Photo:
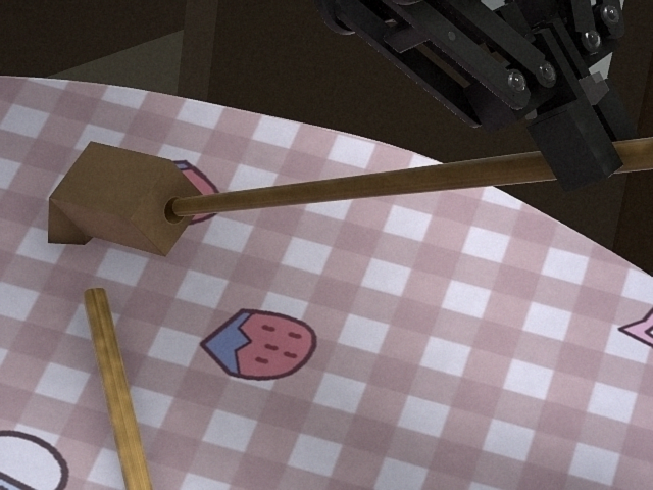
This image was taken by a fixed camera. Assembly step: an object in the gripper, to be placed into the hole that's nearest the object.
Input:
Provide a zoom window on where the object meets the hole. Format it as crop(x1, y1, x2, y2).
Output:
crop(150, 150, 260, 260)
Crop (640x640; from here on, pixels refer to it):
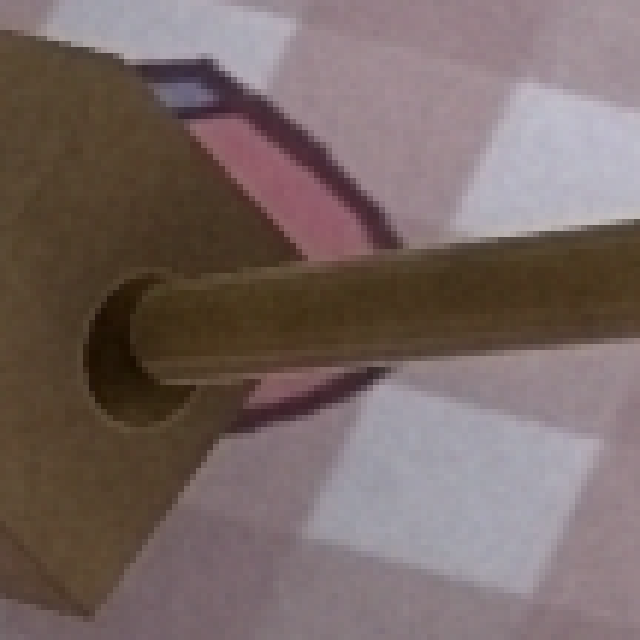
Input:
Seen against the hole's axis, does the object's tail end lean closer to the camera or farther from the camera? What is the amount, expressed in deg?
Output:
0°
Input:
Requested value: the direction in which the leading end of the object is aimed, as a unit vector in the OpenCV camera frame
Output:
[-0.69, 0.06, 0.72]
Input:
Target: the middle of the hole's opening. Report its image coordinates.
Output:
x=145, y=350
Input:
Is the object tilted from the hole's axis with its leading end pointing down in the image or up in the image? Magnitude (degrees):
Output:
Down, 13°
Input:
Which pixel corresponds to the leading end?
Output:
x=158, y=335
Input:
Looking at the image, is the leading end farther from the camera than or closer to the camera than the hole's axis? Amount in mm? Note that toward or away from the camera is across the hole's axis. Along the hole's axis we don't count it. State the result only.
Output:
Closer, 1.6 mm
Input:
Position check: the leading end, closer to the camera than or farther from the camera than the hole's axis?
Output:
Closer
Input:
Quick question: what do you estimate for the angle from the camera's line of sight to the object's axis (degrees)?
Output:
41°
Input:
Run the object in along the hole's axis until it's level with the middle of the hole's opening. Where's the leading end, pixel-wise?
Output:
x=125, y=327
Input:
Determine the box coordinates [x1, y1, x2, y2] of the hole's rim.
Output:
[84, 274, 206, 426]
